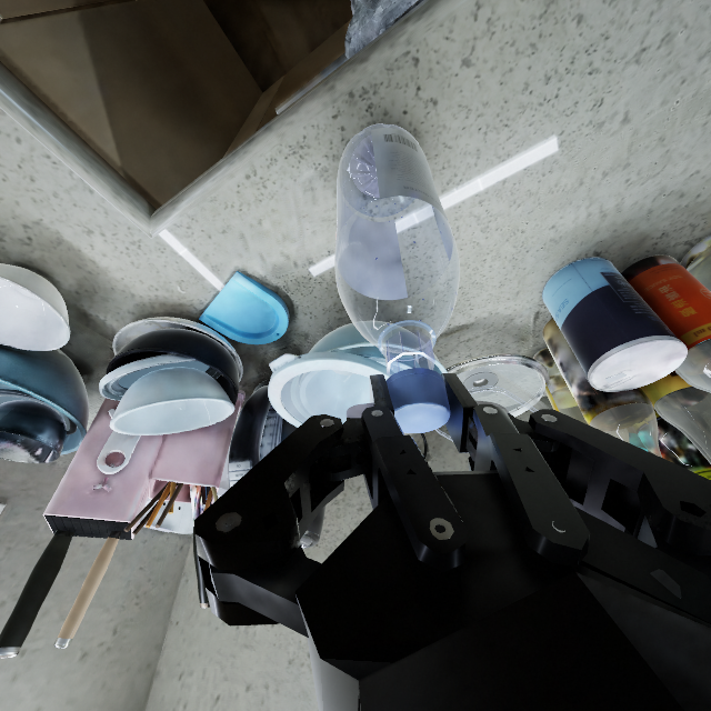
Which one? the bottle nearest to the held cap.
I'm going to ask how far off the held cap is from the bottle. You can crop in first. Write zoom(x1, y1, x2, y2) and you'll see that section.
zoom(360, 320, 480, 440)
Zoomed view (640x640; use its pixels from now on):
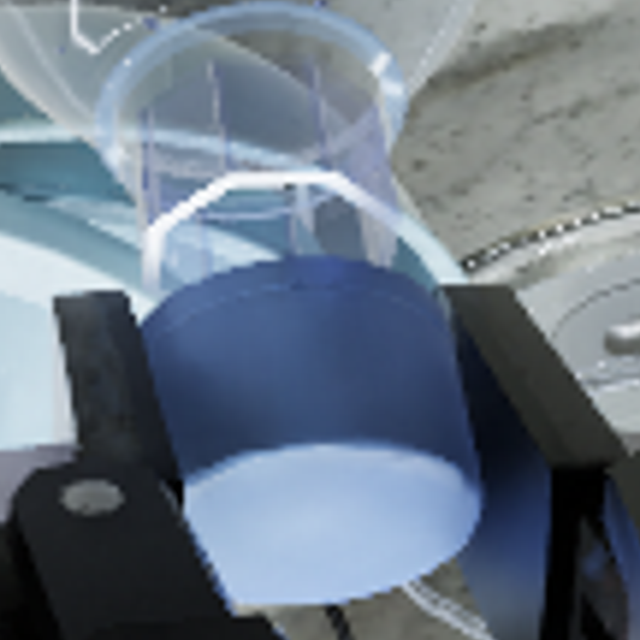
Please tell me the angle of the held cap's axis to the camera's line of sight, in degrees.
56.2°
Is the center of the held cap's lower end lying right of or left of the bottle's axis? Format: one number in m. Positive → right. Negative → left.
0.000
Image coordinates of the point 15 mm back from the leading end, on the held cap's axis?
x=306, y=495
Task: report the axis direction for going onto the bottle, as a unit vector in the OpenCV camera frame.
[-0.01, -0.76, 0.65]
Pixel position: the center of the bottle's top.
x=269, y=255
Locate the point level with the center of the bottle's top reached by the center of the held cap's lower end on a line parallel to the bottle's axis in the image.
x=275, y=291
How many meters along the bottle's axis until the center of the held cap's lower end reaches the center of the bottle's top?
0.007 m
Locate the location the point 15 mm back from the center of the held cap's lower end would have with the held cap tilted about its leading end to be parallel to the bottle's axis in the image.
x=306, y=494
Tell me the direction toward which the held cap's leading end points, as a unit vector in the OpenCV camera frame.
[-0.02, -0.77, 0.64]
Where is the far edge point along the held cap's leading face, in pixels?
x=297, y=437
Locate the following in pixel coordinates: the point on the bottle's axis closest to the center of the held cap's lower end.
x=279, y=318
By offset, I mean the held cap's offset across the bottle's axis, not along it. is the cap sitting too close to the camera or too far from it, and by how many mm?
too far from the camera, 6 mm
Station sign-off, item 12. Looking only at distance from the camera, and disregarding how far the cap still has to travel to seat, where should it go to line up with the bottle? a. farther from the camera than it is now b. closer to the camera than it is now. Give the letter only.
b
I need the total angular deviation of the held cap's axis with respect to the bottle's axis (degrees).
1.0°
